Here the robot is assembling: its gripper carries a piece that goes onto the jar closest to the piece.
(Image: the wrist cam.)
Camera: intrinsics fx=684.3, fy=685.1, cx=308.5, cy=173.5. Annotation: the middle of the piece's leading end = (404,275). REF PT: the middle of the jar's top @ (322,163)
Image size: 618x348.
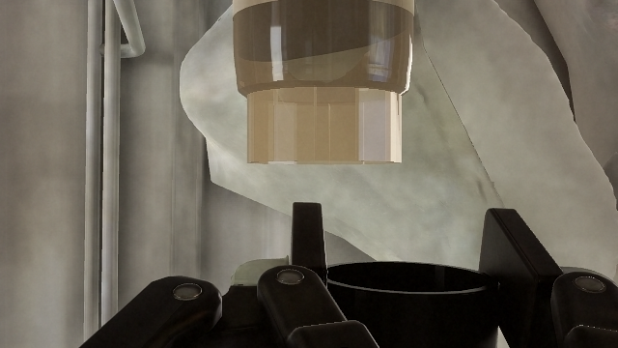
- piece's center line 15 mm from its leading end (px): (402,337)
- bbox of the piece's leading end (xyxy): [312, 260, 499, 294]
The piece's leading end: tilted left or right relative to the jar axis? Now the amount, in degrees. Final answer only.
right, 1°
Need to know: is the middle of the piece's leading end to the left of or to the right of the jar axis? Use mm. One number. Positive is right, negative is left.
20.1
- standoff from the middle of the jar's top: 26.5 mm
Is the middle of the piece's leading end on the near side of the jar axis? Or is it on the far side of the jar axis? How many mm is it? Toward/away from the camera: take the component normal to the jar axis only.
Can't tell exactly from this view: probably between 7.0 mm to the near side and 10.0 mm to the far side. I'd look again from closer, or from another side.
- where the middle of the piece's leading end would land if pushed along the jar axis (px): (405,164)
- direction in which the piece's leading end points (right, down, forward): [0.02, -1.00, -0.03]
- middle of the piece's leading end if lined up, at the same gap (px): (321,271)
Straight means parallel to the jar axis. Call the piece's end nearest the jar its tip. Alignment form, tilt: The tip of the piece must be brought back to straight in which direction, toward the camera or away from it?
The tip must be brought back 2° away from the camera.
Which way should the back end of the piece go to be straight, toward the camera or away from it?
Toward the camera, by 2°.
